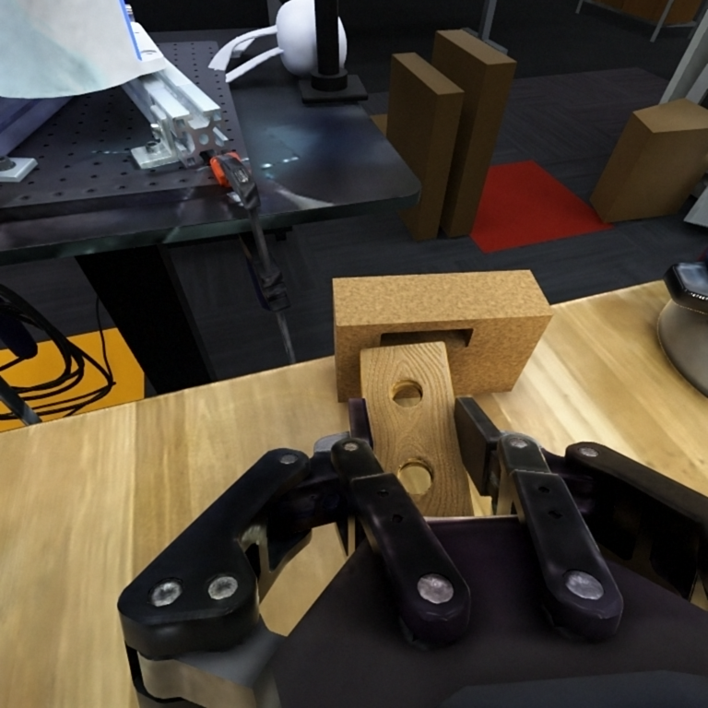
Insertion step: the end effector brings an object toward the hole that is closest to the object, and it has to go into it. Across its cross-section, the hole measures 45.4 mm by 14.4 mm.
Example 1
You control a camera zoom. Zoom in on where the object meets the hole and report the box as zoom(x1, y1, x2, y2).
zoom(270, 320, 540, 590)
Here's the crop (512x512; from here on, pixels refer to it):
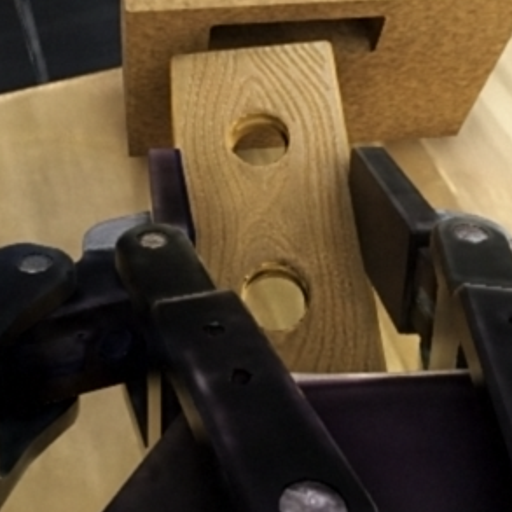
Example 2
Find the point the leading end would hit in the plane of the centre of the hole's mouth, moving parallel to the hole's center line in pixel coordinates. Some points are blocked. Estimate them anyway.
[246, 40]
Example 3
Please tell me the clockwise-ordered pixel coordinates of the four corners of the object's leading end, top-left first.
[169, 52], [330, 37], [328, 58], [173, 72]
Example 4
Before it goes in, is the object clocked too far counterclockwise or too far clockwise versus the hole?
counterclockwise
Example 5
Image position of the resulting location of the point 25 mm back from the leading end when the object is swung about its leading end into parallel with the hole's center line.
[267, 137]
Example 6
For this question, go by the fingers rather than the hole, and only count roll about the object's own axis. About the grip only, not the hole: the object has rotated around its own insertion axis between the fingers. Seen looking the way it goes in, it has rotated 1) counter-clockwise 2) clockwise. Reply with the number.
1
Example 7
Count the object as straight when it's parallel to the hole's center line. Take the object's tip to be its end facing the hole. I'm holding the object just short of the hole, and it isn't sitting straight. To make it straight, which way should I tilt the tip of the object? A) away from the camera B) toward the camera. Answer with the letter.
A
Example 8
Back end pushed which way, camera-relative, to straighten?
Toward the camera.
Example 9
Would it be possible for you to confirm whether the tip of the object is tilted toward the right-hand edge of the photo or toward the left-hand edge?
It is tilted toward the right-hand edge.
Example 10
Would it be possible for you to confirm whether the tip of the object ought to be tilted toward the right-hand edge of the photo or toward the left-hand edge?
It ought to be tilted toward the left-hand edge.
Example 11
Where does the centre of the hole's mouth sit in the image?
[295, 39]
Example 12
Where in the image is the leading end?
[249, 55]
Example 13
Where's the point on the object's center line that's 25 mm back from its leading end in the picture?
[258, 142]
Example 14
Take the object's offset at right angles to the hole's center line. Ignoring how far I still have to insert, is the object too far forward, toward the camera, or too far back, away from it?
It's too far forward.
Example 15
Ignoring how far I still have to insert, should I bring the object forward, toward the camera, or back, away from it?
I should bring it back.
